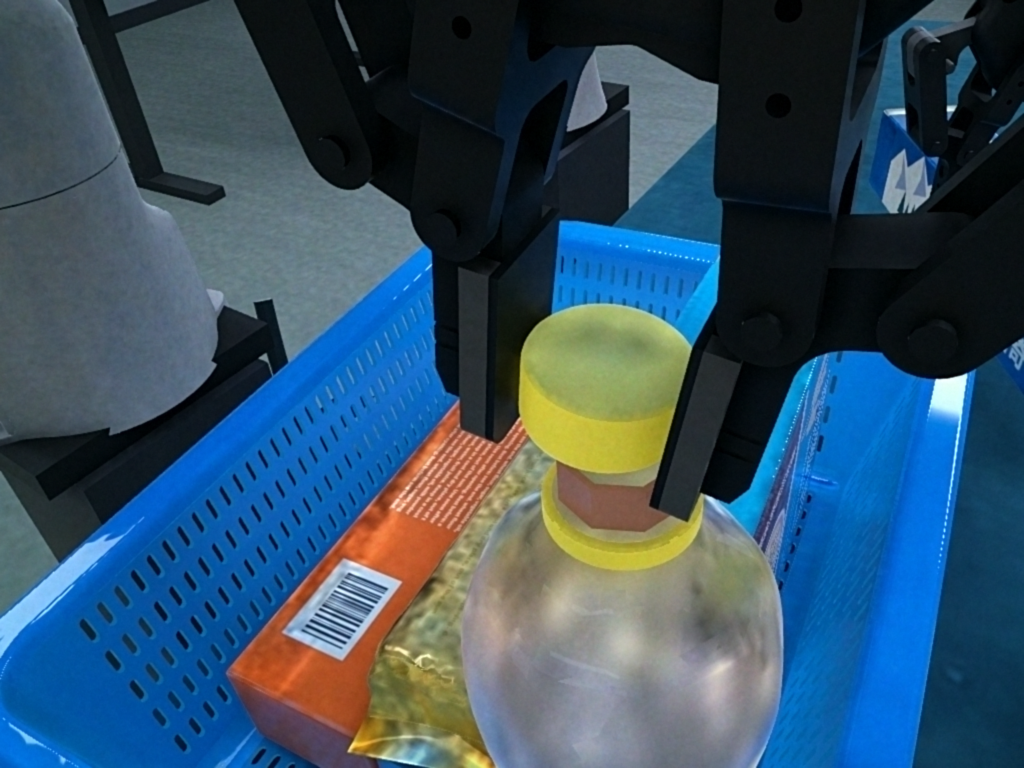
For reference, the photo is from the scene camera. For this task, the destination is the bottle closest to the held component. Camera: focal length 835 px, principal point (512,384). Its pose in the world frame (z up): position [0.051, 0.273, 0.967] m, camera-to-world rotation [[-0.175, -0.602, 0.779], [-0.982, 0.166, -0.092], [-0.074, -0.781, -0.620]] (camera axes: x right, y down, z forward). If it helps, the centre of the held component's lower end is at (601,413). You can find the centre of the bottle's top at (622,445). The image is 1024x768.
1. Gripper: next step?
Tilt the held component's upper end 6° left and 5° to the far side, pivoting on its bottom. Shift the held component 3.6 mm right and 2.1 mm to the near side. Then guide it straight on.

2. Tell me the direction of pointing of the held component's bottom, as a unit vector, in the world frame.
[0.11, 0.08, -0.99]

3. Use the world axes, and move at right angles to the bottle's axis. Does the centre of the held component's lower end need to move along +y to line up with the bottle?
no

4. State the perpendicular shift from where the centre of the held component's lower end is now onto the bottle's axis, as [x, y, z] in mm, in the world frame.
[-3.0, -2.9, 0.0]

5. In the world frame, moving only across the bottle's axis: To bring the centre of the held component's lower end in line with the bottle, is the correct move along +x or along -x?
-x

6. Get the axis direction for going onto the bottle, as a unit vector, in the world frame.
[0.00, 0.00, -1.00]

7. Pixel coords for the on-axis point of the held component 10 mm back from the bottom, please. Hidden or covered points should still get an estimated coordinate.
(607,371)

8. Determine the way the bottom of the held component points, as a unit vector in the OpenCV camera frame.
[-0.02, 0.72, 0.69]

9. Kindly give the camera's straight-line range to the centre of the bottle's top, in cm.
15.0 cm

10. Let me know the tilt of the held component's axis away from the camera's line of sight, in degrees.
45°

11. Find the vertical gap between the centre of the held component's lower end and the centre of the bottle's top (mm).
5.7 mm

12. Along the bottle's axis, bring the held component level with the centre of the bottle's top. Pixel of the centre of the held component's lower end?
(602,437)

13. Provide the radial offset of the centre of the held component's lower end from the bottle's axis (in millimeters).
4.2 mm
